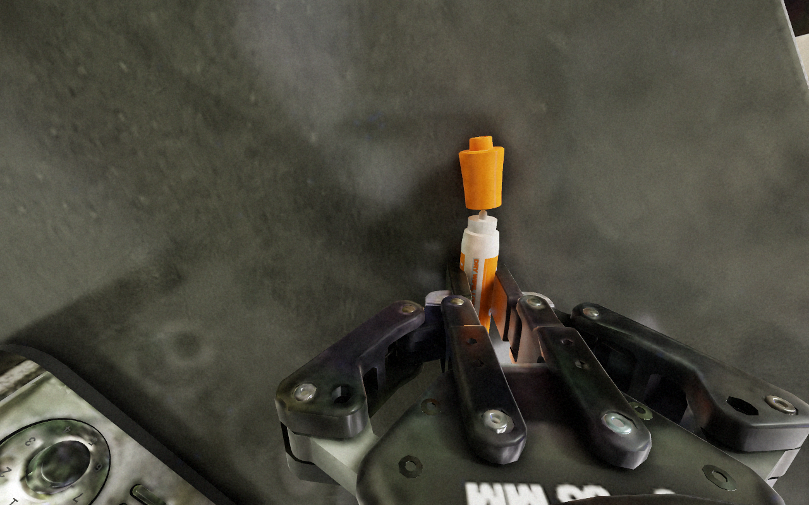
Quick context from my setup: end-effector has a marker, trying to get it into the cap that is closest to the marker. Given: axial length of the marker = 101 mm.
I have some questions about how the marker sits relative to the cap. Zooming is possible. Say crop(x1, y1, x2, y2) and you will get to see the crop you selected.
crop(410, 190, 520, 300)
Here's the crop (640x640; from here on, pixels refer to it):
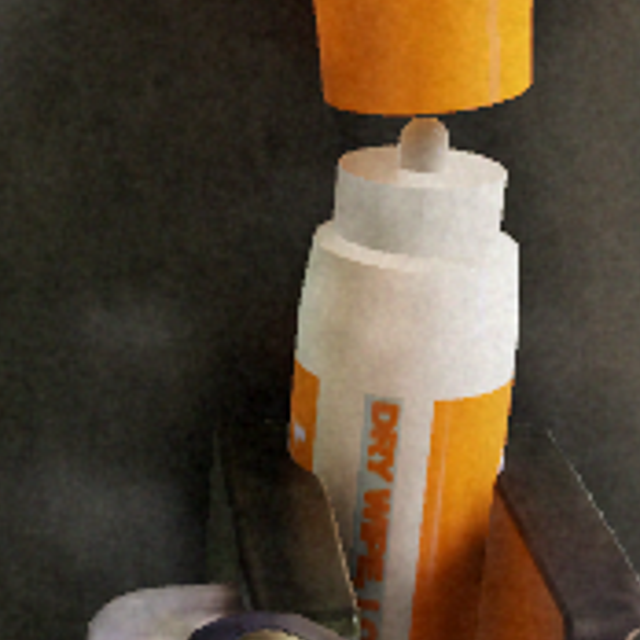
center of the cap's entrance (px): (425, 88)
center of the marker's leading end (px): (426, 117)
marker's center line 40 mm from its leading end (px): (380, 580)
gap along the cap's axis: 2 mm
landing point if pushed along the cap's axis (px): (425, 88)
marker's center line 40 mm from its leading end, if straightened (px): (445, 580)
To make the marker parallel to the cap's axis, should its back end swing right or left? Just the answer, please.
right
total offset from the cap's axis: 0 mm
